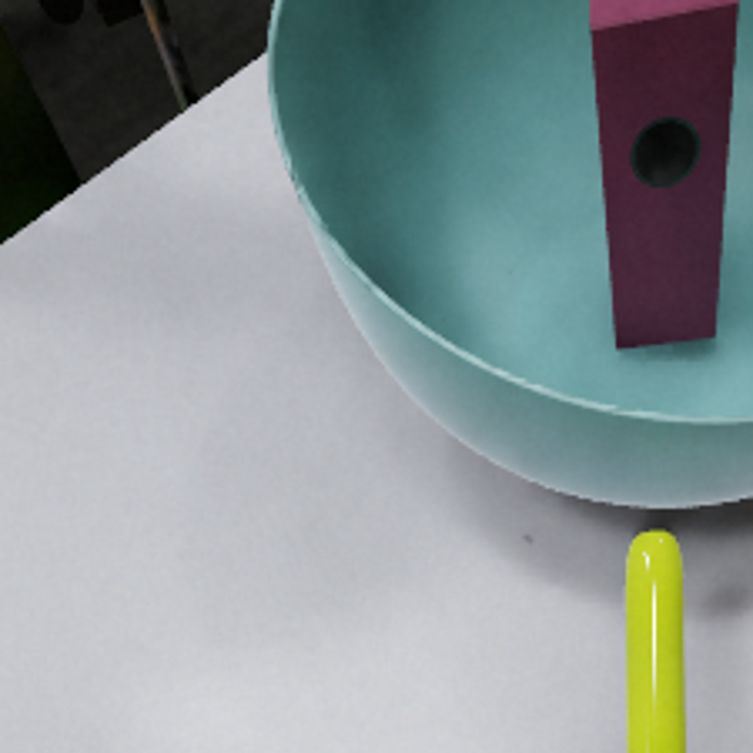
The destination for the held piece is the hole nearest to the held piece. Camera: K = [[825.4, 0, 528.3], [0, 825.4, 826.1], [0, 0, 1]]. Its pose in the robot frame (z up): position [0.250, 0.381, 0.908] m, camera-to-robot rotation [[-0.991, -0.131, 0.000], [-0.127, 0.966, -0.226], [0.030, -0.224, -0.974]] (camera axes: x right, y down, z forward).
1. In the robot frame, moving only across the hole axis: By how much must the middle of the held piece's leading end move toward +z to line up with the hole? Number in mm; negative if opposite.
9
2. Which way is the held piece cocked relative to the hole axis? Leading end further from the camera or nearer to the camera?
nearer
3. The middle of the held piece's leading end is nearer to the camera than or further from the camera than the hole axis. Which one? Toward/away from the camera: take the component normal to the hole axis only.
further
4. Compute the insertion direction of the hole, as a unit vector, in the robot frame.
[0.13, -0.99, 0.00]
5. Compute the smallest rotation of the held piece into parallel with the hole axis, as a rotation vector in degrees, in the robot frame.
[10, 1, -1]
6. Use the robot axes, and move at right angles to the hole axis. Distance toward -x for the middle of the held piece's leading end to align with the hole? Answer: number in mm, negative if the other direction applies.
4
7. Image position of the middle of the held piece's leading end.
(653, 537)
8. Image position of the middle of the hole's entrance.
(665, 153)
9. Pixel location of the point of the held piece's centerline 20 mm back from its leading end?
(655, 634)
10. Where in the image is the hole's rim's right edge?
(696, 147)
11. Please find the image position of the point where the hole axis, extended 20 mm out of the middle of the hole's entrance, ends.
(668, 228)
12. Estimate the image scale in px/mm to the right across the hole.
4.8
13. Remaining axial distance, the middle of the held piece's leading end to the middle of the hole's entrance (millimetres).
87 mm
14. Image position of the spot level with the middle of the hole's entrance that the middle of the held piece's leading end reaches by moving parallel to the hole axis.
(641, 192)
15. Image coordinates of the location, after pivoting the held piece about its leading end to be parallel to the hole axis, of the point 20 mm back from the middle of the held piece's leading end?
(657, 628)
